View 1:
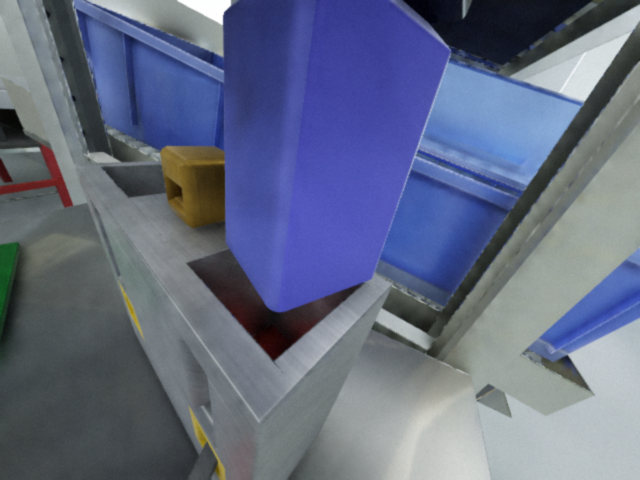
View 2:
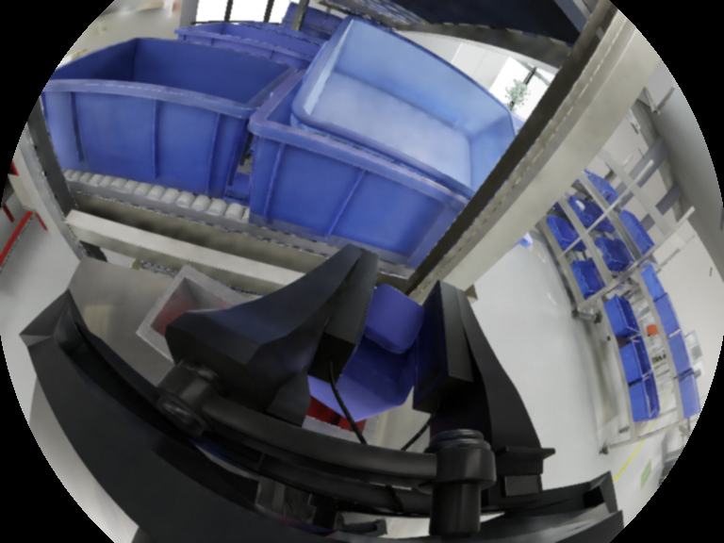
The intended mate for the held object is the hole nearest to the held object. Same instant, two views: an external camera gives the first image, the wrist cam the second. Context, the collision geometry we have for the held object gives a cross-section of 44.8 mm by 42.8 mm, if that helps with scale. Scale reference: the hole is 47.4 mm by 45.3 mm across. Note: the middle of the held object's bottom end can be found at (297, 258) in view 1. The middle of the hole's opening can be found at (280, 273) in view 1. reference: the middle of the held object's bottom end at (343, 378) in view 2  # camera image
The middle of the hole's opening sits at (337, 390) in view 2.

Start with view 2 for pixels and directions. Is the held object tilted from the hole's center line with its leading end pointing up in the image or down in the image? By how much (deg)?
down, 3.9°
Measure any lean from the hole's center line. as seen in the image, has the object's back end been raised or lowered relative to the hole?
it's been raised.
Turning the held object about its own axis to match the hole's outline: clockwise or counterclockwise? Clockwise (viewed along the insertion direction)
counterclockwise
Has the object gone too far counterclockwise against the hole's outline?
No
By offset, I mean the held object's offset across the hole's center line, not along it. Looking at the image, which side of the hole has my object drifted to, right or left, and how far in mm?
Right, 2.8 mm
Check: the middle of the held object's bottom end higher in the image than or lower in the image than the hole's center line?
higher
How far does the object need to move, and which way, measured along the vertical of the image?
7.6 mm toward the bottom
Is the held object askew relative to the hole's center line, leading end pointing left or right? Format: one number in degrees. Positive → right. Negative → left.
2.8
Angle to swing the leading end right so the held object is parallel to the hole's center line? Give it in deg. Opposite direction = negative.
-2.8
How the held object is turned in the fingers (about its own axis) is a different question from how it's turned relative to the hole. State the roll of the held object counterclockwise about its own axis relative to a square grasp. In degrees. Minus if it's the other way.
-14.3
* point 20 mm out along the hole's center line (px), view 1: (286, 226)
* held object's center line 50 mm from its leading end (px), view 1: (320, 112)
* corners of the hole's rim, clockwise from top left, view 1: (186, 262), (283, 229), (364, 283), (273, 360)
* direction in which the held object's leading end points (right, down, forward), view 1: [-0.18, 0.88, 0.44]
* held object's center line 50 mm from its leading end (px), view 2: (365, 351)
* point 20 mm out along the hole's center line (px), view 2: (345, 385)
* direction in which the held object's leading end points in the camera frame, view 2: [-0.26, 0.61, 0.75]
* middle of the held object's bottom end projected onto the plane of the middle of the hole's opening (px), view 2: (342, 379)
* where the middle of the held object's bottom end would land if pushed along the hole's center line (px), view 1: (296, 265)
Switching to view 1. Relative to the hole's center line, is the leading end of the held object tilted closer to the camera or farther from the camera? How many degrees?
closer, 4.7°
